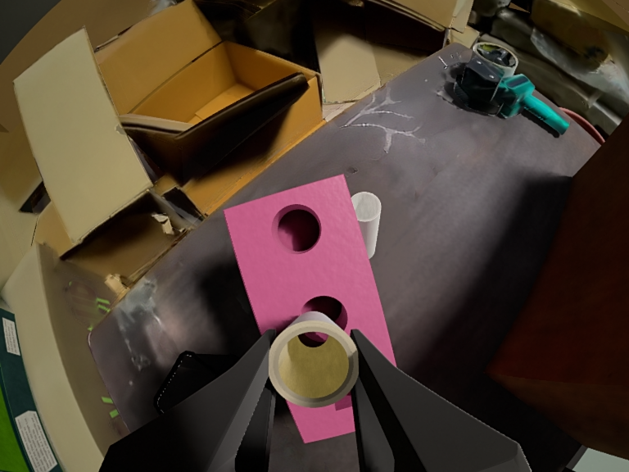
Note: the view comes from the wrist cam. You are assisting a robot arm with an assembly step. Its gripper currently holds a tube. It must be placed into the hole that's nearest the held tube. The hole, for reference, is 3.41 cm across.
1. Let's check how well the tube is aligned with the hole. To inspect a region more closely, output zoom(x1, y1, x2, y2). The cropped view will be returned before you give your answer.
zoom(200, 242, 430, 472)
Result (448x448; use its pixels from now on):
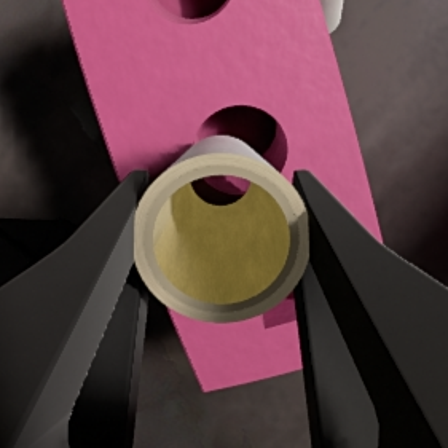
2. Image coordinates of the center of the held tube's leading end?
(220, 175)
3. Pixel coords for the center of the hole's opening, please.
(240, 151)
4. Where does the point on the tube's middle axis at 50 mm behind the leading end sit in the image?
(220, 193)
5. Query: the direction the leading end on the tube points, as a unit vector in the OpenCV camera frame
[-0.01, 0.23, 0.97]
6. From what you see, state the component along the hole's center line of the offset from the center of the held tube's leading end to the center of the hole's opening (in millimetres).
4.0 mm
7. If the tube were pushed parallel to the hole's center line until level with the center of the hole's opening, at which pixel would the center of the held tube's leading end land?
(220, 172)
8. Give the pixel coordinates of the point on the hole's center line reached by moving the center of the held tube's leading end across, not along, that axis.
(241, 154)
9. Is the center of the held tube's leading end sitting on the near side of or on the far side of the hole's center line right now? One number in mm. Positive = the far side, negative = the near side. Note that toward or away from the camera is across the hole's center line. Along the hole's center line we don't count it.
+7.4
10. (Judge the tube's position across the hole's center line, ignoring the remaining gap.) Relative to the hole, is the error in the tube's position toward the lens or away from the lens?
Away from the lens
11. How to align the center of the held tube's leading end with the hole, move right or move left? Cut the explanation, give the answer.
Right
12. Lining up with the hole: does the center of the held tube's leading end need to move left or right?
Right
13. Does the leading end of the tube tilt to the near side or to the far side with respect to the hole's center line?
Far side
